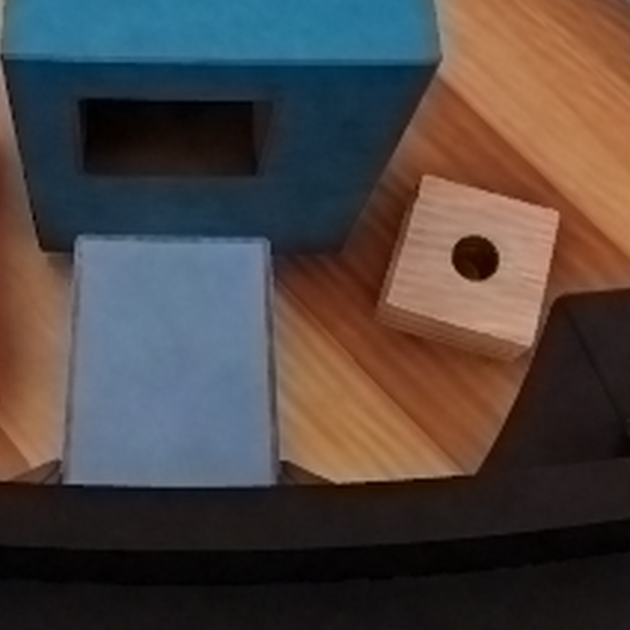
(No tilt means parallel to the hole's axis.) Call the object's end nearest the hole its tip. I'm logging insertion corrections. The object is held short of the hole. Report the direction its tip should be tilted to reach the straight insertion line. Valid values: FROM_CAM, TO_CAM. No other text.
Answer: TO_CAM

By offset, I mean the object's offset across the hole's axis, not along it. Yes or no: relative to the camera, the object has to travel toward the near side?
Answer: Yes

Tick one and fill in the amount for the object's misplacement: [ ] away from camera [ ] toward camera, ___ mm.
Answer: Away from camera, 7 mm

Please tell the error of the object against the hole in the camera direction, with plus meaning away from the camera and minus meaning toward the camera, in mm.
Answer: +7 mm
